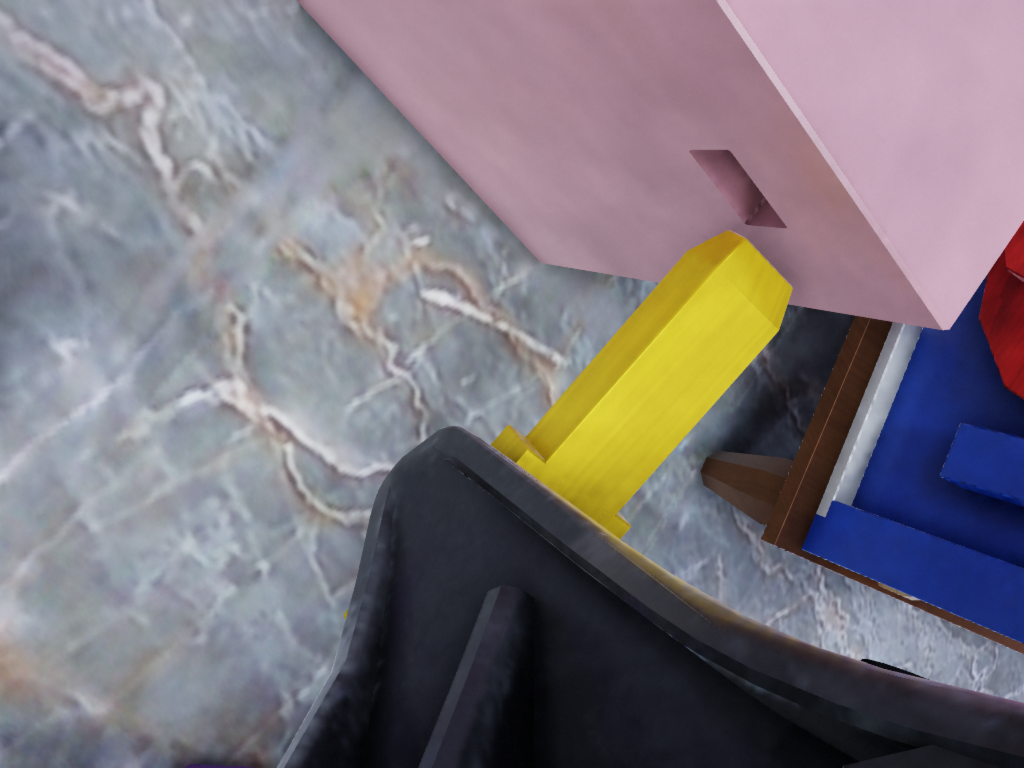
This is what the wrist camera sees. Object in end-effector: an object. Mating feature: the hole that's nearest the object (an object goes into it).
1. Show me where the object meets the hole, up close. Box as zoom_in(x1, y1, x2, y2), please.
zoom_in(460, 0, 990, 530)
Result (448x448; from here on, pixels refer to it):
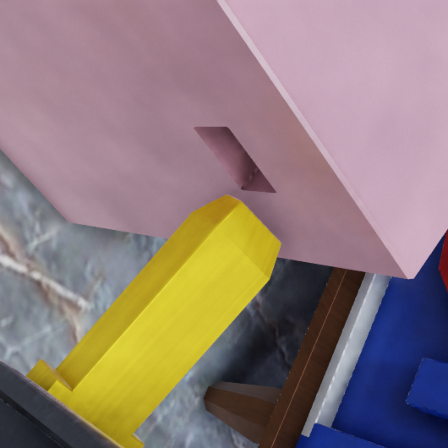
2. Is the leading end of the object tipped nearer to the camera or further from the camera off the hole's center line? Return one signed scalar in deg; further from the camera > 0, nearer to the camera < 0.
-14.9
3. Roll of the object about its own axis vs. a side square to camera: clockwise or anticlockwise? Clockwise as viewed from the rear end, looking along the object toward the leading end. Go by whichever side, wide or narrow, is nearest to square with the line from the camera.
clockwise
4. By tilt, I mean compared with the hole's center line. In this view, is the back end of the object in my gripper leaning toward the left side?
Yes
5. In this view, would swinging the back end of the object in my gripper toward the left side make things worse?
Yes
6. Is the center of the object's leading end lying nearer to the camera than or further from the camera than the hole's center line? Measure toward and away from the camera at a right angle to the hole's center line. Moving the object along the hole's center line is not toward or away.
nearer
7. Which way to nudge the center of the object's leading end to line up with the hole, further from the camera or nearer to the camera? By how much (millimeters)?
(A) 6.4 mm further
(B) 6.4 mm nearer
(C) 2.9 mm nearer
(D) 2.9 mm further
D
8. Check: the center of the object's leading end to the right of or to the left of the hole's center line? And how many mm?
right, 7.2 mm
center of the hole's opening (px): (234, 159)
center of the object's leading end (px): (255, 218)
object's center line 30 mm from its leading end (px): (113, 379)
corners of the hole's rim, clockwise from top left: (192, 126), (227, 126), (277, 193), (241, 190)
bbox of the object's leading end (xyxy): [223, 190, 286, 246]
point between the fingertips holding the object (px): (94, 420)
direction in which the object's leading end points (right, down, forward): [0.65, -0.75, -0.08]
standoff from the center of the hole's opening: 6.8 mm
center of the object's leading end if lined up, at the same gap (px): (208, 195)
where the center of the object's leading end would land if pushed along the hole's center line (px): (281, 182)
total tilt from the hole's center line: 15.6 degrees
